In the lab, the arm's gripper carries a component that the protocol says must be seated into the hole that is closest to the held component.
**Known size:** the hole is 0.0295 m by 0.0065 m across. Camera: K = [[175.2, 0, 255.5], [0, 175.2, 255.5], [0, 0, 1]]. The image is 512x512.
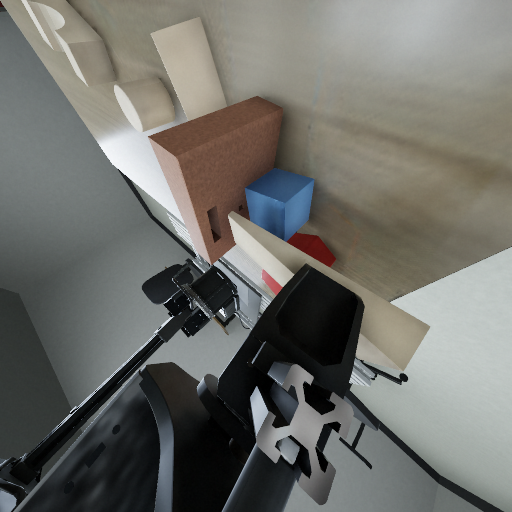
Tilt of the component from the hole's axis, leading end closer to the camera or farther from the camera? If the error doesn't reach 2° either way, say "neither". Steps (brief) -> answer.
If it were straight, the component would be seen about 62° from end-on
It's seen about 63° from end-on
Its rear end leans 63 - 62 = 1° farther from the camera, so its leading end points closer to the camera
Answer: neither
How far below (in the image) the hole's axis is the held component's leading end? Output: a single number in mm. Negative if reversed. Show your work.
Leading end at (233, 228), hole at (215, 226)
Gap along the axis ≈ 11.3 mm
Pushed straight in, it lands at (220, 217)
Its miss has a component of 9.9 px up in the image
Scale that way ≈ 1.69 px/mm
Offset = 9.9 / 1.69 = 5.9 mm
Answer: -5.9
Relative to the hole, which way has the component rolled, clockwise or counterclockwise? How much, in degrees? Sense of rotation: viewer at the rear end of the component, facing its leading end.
counterclockwise, 8°
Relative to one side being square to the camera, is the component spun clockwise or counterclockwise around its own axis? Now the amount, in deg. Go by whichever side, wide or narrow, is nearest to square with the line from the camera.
clockwise, 20°
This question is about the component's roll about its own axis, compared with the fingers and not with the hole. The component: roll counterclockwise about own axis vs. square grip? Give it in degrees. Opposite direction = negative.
8
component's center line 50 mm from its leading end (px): (306, 284)
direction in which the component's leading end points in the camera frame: [-0.76, -0.60, 0.27]
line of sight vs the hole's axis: 58°
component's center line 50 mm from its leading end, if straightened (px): (306, 285)
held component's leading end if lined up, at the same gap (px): (228, 237)
